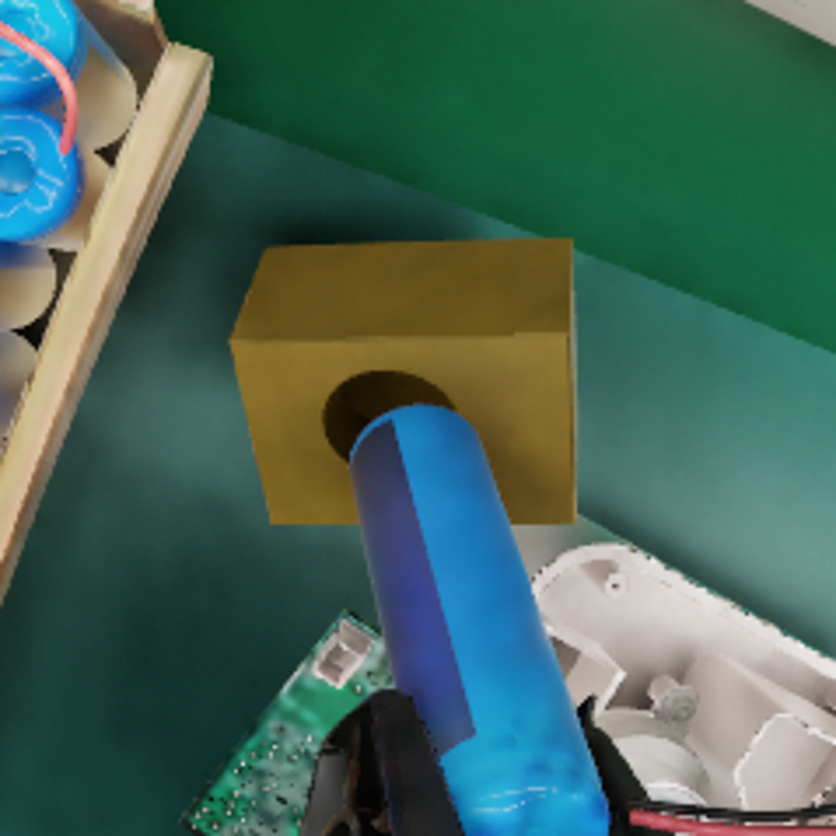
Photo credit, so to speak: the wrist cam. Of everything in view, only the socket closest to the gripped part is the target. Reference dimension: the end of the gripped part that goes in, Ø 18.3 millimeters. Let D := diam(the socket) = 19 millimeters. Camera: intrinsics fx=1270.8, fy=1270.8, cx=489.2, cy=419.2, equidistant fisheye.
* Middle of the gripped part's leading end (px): (414, 456)
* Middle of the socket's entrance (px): (391, 426)
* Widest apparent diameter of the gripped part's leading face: 134 px
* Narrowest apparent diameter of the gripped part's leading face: 105 px
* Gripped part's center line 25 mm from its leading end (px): (449, 579)
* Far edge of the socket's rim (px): (382, 477)
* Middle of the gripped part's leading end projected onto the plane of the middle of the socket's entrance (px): (417, 443)
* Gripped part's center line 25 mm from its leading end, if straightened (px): (393, 589)
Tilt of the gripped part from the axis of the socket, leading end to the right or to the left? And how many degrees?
15° left
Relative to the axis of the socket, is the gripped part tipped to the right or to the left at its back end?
Right
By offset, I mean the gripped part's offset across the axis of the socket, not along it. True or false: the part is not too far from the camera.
False
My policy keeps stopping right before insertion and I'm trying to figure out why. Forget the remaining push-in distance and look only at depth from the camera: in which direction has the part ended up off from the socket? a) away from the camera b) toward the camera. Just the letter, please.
a
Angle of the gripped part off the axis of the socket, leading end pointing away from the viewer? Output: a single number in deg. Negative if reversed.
6
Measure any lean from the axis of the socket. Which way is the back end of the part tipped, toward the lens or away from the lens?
Toward the lens
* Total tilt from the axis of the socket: 16°
